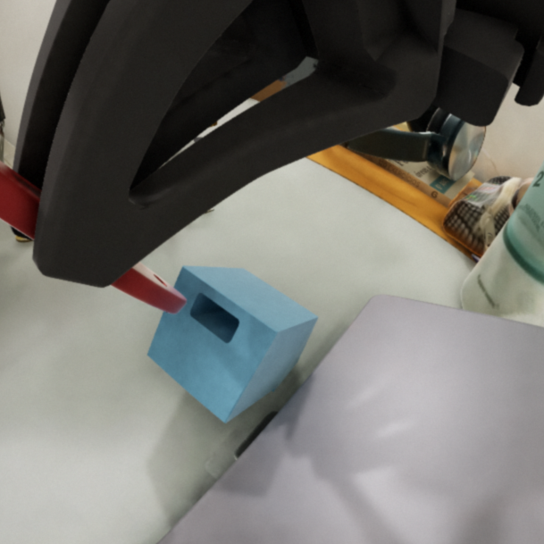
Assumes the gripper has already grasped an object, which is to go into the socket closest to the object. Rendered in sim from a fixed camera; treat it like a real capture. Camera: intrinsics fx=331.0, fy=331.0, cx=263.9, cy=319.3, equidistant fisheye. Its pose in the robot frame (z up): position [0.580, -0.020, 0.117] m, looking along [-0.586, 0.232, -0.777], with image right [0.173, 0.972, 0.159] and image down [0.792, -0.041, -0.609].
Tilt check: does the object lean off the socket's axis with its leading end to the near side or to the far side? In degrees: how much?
16° to the far side
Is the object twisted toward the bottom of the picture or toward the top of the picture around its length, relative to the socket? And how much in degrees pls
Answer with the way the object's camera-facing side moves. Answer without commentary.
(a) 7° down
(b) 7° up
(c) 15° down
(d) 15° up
a
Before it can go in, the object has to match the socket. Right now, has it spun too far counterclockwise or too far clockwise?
clockwise
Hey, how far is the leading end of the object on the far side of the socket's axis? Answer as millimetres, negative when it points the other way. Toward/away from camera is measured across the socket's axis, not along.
6
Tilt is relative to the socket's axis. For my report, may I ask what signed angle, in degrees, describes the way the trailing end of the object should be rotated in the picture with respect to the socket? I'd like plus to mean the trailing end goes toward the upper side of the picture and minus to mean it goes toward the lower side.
-18°
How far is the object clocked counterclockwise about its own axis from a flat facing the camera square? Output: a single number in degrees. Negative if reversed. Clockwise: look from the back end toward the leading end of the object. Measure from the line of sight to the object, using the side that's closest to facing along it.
-13
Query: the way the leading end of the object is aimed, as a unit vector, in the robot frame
[-0.34, 0.41, -0.84]
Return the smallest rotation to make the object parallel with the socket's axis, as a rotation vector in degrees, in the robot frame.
[18, 15, 0]
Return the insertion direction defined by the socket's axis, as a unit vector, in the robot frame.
[-0.54, 0.63, -0.56]
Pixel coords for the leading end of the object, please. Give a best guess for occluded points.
(179,304)
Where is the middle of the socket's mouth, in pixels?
(213,317)
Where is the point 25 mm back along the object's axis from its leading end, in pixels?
(127,272)
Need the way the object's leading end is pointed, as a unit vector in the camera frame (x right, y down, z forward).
[0.21, 0.23, 0.95]
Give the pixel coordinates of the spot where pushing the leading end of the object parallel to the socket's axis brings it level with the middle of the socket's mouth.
(192,303)
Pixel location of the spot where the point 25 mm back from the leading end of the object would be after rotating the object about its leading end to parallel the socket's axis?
(106,313)
